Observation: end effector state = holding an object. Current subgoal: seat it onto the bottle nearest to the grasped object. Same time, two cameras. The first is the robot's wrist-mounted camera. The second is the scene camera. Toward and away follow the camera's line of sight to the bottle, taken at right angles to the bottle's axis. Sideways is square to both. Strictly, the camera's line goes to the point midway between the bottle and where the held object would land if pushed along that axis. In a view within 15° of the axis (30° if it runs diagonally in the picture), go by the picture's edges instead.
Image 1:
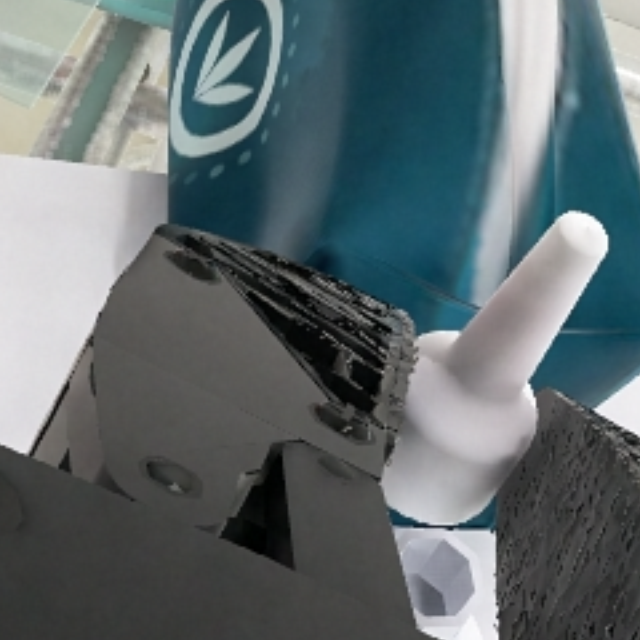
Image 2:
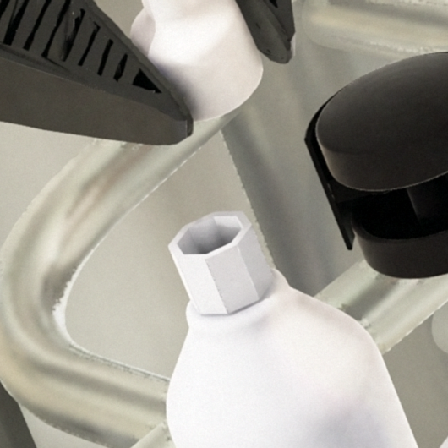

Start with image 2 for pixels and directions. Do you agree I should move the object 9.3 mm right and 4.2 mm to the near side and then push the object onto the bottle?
No. That move goes the wrong way. Tilt the object's back end 11 degrees to the far side, pivoting on its bottom. Move the object 9.3 mm left and 4.2 mm to the near side. Then push it straight on.
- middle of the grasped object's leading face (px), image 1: (419, 460)
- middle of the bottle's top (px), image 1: (434, 577)
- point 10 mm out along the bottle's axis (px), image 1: (458, 543)
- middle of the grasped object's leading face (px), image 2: (208, 86)
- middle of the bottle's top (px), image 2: (209, 235)
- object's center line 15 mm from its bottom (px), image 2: (180, 17)
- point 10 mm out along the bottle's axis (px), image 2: (189, 186)
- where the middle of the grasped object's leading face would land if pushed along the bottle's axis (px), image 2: (256, 203)
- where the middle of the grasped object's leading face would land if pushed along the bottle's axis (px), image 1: (365, 547)
